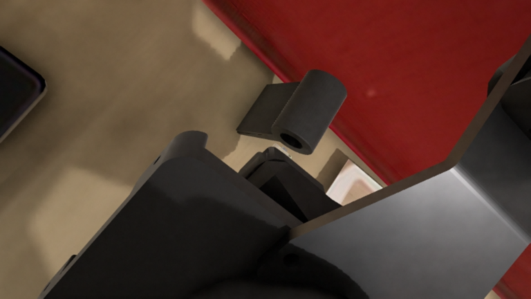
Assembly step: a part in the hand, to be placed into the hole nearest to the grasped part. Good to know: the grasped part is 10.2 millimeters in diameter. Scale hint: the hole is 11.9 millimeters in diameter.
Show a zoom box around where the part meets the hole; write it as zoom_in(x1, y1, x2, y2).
zoom_in(240, 90, 340, 190)
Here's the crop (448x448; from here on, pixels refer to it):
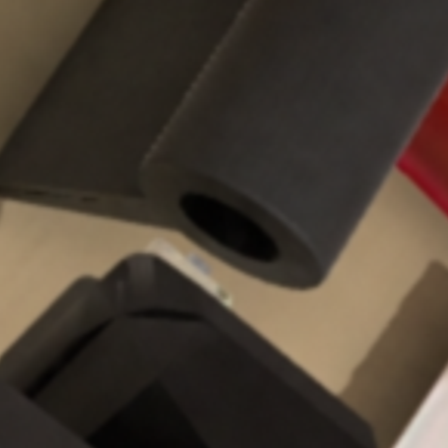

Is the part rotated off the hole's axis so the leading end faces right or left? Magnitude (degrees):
Right, 7.6°

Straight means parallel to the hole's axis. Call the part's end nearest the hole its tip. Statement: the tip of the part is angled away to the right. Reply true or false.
true

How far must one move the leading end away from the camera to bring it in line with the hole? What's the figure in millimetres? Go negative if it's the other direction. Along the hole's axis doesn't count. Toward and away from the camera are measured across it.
-3.2

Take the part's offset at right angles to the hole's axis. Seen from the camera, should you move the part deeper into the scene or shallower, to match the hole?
Shallower

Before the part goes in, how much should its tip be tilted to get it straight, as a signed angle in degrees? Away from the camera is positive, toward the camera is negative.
+17.8°
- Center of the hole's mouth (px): (229, 228)
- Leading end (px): (202, 260)
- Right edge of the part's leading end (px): (241, 292)
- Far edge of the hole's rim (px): (219, 243)
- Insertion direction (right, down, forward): [0.52, -0.81, 0.27]
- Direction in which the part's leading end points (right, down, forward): [0.64, -0.77, -0.04]
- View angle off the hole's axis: 71.3°
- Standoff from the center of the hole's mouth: 3.5 mm
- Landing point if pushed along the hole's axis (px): (219, 233)
